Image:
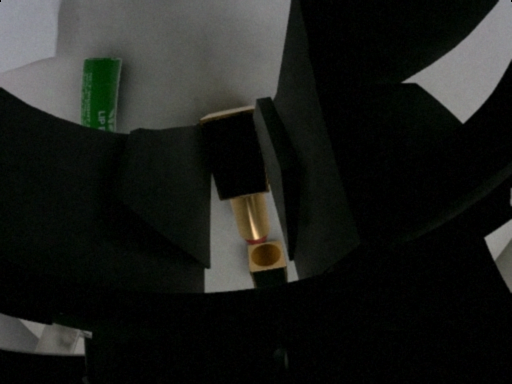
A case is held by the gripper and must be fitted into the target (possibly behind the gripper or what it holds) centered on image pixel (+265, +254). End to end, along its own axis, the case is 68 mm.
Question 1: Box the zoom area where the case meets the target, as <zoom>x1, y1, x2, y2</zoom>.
<zoom>130, 70, 340, 280</zoom>
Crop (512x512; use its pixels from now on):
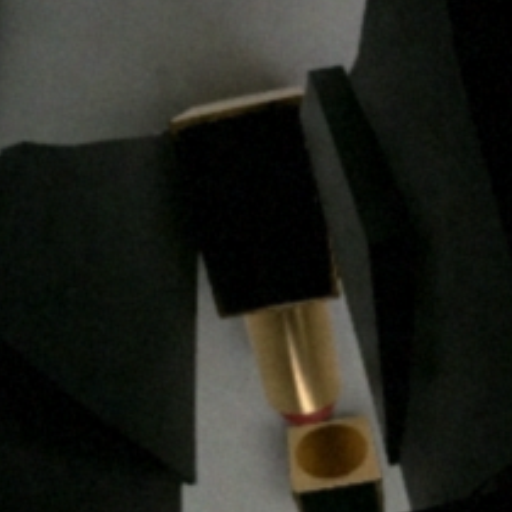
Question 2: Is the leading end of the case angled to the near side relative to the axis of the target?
yes
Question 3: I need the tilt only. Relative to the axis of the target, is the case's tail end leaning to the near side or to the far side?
far side
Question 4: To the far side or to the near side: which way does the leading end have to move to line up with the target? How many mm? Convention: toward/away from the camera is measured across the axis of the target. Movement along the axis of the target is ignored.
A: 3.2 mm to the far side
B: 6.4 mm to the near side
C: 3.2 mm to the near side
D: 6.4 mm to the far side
D
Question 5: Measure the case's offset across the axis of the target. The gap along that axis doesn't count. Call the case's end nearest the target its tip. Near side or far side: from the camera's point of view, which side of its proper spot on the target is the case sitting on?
Near side
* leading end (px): (308, 408)
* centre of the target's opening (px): (331, 450)
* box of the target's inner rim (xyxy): [295, 424, 367, 479]
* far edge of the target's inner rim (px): (325, 425)
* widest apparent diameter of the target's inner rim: 73 px
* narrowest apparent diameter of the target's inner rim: 54 px
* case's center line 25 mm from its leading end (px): (286, 312)
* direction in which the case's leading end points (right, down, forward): [0.18, 0.89, 0.43]
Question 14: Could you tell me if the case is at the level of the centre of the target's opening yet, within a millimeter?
no
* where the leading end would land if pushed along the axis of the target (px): (322, 471)
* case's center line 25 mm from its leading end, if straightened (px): (288, 319)
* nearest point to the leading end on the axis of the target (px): (319, 387)
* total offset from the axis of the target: 7.2 mm
